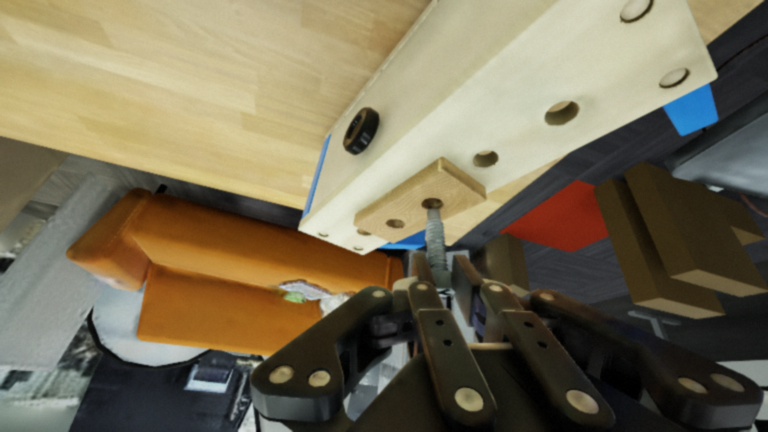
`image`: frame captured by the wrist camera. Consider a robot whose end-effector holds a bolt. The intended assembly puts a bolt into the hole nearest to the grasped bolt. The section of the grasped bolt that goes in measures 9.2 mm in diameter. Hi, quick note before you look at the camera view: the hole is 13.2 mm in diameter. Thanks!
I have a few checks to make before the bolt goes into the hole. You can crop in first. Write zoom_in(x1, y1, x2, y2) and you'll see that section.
zoom_in(380, 160, 480, 260)
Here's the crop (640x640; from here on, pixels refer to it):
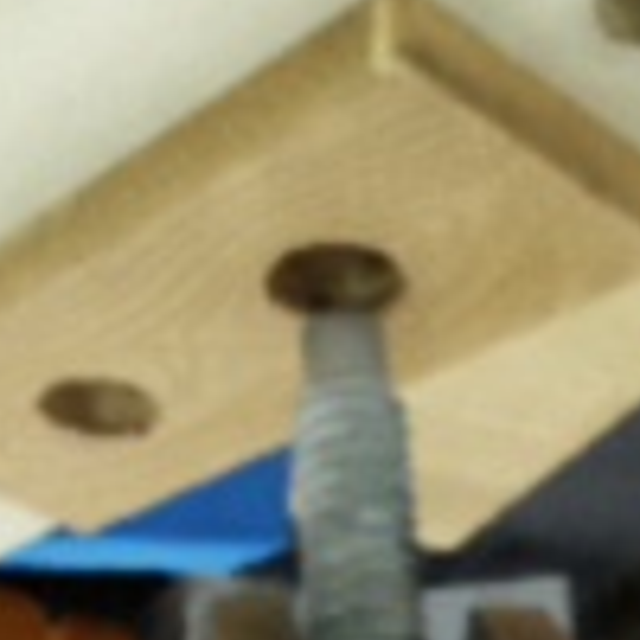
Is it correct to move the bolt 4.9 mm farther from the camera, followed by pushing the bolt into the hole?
Not yet. That move goes the wrong way. Tilt the bolt's tail end 5° left and 2° closer to the camera, pivoting on its leading end. Shift the bolt 4.9 mm closer to the camera. Then push it straight in.
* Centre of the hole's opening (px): x=335, y=284
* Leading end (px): x=341, y=328
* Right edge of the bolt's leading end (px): x=384, y=326
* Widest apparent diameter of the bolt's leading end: 86 px
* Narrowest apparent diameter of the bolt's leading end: 43 px
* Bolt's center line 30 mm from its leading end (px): x=364, y=608
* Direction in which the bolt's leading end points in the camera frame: [0.02, -0.87, 0.50]
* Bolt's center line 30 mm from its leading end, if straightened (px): x=337, y=603
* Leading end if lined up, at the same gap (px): x=334, y=301
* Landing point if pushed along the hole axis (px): x=341, y=311
